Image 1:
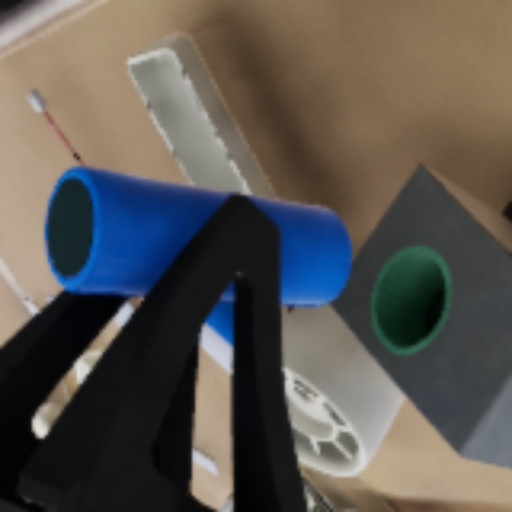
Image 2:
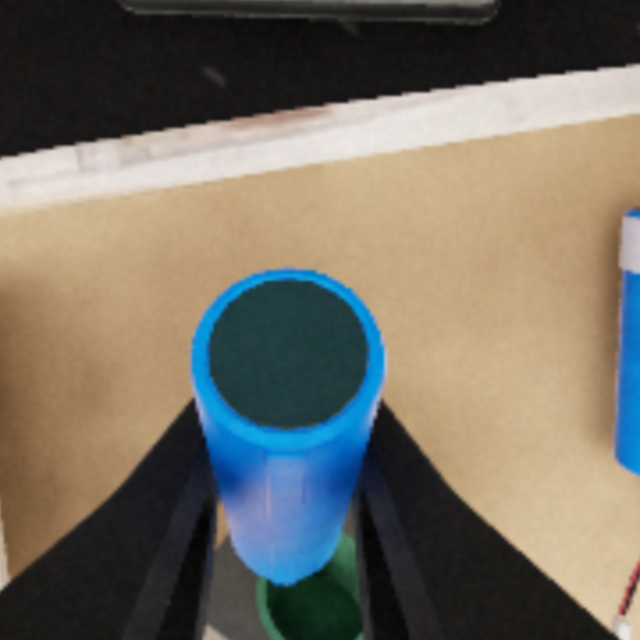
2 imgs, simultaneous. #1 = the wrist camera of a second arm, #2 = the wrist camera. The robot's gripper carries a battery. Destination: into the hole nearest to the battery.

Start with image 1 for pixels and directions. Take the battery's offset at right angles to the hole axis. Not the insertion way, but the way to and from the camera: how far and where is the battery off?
8 mm too far from the camera

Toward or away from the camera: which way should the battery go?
Toward the camera

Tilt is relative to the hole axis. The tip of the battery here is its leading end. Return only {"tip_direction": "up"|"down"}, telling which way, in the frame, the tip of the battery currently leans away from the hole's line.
{"tip_direction": "up"}
